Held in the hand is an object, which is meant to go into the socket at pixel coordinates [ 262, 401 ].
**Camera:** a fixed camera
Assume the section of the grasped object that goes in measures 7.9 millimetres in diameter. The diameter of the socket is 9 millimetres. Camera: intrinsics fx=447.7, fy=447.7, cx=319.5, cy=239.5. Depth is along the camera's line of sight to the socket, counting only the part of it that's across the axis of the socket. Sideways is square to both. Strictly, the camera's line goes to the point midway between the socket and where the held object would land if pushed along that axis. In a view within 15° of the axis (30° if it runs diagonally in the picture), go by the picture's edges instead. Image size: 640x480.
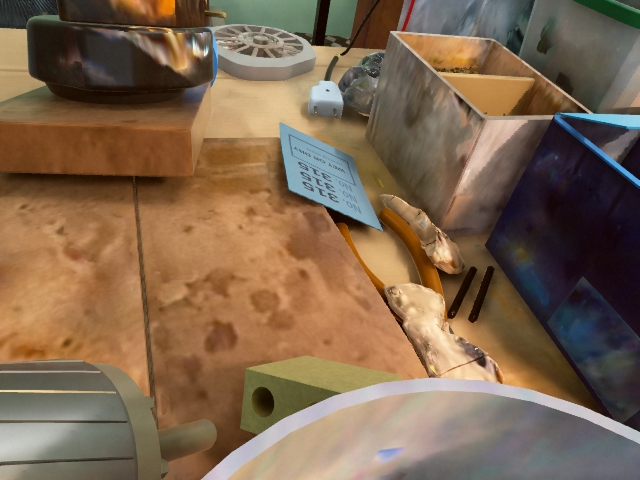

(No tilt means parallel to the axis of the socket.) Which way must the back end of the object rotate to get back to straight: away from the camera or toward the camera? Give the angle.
Away from the camera, 3°
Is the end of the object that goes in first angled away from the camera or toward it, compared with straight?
away
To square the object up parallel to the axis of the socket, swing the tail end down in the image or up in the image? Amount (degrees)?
3° down
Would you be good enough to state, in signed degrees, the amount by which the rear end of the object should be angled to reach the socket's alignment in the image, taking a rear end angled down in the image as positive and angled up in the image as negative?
+3°
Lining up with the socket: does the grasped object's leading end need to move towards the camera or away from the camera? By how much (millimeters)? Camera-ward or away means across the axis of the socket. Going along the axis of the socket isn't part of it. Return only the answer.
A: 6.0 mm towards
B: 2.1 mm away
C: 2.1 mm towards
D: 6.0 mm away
A
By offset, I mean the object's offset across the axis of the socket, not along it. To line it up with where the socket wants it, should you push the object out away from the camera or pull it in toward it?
Pull in
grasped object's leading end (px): (207, 433)
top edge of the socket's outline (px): (258, 387)
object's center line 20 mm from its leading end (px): (147, 450)
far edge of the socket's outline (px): (251, 405)
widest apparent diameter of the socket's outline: 31 px
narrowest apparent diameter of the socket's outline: 23 px
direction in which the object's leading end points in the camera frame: [0.51, 0.17, 0.85]
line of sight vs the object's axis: 45°
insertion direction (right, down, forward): [0.53, 0.10, 0.84]
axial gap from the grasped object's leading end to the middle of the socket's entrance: 18.3 mm
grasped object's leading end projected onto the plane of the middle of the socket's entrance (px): (251, 418)
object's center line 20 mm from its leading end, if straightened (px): (145, 455)
